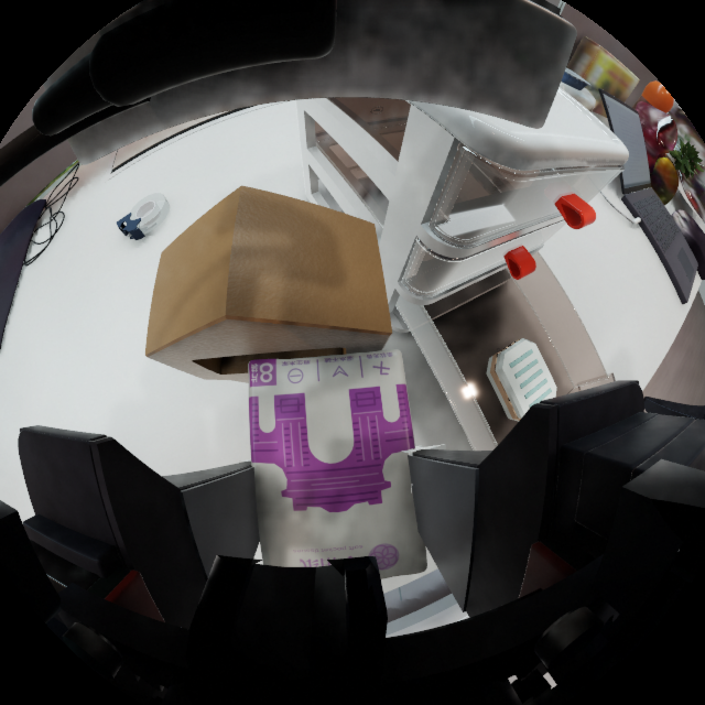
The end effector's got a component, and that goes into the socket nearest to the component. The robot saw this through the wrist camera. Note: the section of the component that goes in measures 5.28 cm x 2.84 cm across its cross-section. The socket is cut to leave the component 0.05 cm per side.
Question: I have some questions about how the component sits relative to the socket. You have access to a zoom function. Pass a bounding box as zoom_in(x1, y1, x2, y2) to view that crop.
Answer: zoom_in(110, 230, 510, 630)
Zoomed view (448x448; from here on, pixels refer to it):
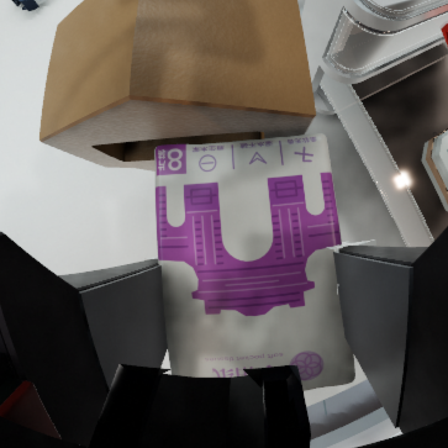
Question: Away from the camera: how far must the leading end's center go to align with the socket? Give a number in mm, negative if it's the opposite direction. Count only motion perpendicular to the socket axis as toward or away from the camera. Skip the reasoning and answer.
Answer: -1.0
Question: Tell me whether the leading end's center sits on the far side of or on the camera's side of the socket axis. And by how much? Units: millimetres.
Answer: far side, 1.0 mm
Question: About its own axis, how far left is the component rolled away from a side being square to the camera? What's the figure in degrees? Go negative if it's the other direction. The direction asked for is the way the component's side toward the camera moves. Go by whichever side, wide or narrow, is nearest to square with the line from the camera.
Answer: 1
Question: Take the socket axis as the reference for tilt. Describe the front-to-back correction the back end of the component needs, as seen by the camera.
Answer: Leaning away from the camera
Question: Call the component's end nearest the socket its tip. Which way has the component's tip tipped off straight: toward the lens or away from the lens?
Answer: Away from the lens, by 6°.
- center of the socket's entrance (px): (181, 148)
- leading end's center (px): (241, 150)
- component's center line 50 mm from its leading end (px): (256, 305)
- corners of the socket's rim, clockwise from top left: (87, 145), (265, 129), (263, 151), (123, 162)
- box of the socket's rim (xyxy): [87, 129, 265, 162]
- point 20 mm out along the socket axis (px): (184, 210)
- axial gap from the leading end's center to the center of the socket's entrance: 1.5 mm
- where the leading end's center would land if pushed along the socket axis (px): (241, 146)
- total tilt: 6°
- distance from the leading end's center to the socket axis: 19.6 mm
